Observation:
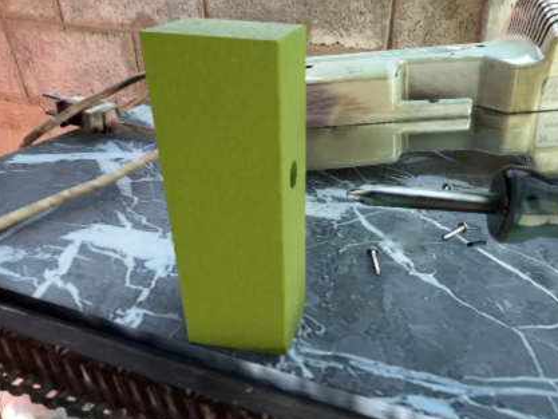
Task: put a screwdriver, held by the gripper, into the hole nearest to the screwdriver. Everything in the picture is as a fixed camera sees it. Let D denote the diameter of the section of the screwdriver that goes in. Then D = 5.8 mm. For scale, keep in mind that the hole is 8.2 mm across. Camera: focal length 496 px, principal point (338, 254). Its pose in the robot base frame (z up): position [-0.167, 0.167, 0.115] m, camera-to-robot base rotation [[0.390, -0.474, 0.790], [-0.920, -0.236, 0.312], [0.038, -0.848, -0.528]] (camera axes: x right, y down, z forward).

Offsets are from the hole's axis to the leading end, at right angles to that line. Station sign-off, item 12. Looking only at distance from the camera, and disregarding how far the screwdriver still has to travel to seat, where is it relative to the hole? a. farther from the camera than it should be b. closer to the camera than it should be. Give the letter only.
b
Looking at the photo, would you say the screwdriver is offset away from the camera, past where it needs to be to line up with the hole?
No
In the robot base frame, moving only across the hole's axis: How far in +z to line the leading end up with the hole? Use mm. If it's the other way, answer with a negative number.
0.5
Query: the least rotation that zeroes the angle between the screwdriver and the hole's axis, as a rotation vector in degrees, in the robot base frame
[-1, 0, -7]
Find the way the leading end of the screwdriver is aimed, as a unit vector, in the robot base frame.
[-0.35, 0.94, 0.02]
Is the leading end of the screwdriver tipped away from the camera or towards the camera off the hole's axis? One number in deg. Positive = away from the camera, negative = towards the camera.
-7
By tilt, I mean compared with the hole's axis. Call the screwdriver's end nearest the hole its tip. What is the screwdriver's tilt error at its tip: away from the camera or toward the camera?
The tip is off by 7° toward the camera.
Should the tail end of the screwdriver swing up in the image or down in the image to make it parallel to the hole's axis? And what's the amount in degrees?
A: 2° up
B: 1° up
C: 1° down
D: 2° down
D
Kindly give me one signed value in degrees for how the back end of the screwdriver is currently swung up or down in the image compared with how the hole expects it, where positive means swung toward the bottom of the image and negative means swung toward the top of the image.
-2°
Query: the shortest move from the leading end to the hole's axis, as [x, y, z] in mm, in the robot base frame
[7.2, 1.7, 0.5]
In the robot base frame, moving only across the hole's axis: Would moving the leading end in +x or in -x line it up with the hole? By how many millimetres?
7.2 mm +x
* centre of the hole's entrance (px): (293, 174)
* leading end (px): (346, 193)
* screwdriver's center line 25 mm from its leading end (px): (439, 200)
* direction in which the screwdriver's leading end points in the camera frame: [-1.00, -0.07, 0.00]
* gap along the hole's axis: 16.6 mm
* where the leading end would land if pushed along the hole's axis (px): (286, 187)
